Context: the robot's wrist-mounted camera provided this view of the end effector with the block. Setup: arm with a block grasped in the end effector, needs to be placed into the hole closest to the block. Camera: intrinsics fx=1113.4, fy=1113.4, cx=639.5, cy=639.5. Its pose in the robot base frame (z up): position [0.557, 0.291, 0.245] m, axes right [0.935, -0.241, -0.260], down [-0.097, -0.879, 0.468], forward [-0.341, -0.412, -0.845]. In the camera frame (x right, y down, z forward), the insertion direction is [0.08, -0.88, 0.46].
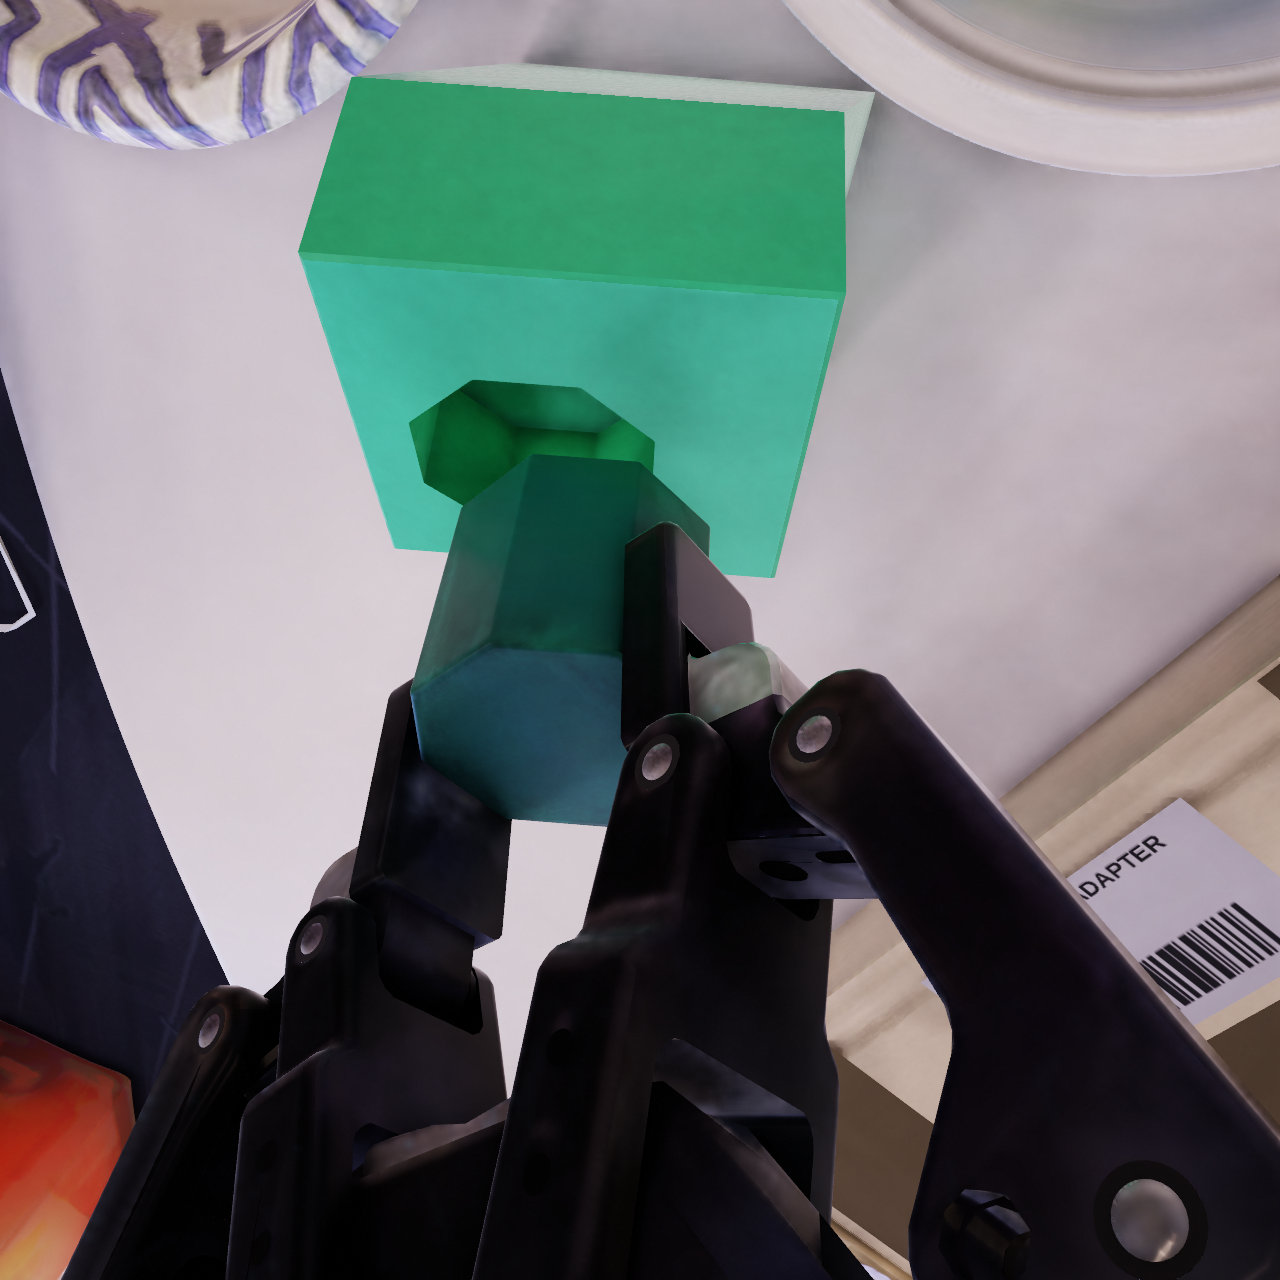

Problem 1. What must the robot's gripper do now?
Swing the block's tail end 16° away from the camera, pivoting on its leading end. Move the block 10.3 mm left and 3.8 mm away from the camera. Then slide it straight in.
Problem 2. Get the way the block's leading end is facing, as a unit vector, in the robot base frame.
[-0.10, 0.33, -0.94]
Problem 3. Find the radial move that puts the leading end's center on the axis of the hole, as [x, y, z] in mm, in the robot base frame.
[-10.9, 1.2, 0.9]
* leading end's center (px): x=585, y=553
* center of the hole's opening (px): x=534, y=463
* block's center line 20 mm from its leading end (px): x=571, y=643
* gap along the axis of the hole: 18.9 mm
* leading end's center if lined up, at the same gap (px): x=520, y=557
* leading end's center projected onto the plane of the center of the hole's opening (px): x=596, y=458
